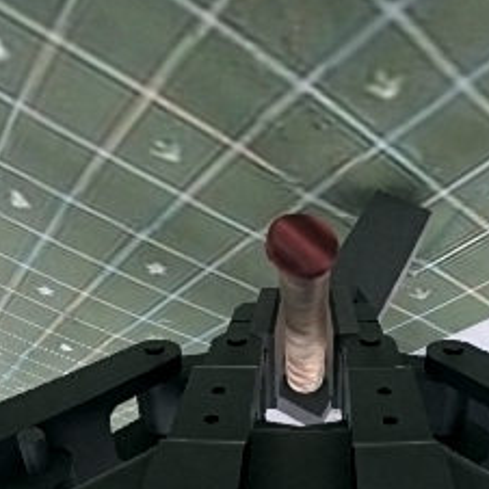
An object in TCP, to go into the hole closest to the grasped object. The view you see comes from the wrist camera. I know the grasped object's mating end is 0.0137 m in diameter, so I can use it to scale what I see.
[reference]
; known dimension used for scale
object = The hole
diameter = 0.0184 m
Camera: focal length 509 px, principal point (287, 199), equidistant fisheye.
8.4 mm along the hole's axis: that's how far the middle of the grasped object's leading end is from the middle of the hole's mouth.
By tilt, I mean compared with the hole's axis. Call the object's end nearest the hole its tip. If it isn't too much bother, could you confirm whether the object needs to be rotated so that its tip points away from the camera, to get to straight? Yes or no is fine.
Yes
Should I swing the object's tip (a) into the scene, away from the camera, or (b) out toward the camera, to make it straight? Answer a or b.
a
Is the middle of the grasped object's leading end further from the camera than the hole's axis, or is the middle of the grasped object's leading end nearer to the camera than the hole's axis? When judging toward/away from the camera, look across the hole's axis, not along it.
nearer
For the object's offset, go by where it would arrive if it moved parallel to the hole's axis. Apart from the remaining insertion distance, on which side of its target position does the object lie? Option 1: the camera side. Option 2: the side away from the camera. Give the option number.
1
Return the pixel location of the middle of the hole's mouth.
(305, 372)
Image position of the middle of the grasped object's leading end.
(305, 377)
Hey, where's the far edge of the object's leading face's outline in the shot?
(305, 361)
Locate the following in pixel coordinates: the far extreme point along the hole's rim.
(306, 351)
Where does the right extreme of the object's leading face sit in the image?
(323, 377)
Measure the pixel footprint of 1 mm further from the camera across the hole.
2.3
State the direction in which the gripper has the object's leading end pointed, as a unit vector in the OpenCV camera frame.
[0.03, 0.70, 0.71]
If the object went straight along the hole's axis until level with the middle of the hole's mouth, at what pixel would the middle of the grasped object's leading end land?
(304, 385)
